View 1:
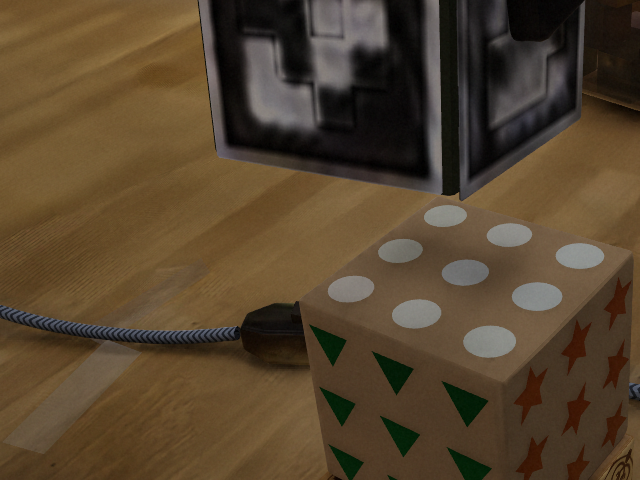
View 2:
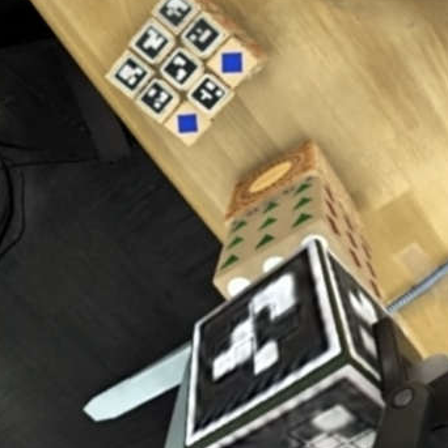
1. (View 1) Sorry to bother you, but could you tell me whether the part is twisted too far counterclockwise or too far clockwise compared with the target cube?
Counterclockwise
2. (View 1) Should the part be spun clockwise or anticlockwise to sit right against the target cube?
clockwise
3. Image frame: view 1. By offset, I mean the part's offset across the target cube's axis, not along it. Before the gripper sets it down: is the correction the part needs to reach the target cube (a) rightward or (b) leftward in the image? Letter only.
a
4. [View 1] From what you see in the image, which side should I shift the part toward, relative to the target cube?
The right
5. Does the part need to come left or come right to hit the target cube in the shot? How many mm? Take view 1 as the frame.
Right, 11 mm
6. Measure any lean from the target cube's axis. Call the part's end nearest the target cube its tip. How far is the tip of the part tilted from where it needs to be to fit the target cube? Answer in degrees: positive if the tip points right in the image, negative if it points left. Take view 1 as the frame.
-2.8°
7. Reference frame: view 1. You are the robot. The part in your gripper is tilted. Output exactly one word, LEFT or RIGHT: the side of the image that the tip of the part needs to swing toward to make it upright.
RIGHT
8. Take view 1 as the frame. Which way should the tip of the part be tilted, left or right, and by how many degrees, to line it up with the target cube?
Right, 2.8 degrees
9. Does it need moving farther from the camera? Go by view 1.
Yes.
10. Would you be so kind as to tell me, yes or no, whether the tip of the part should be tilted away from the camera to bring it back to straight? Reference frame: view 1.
Yes
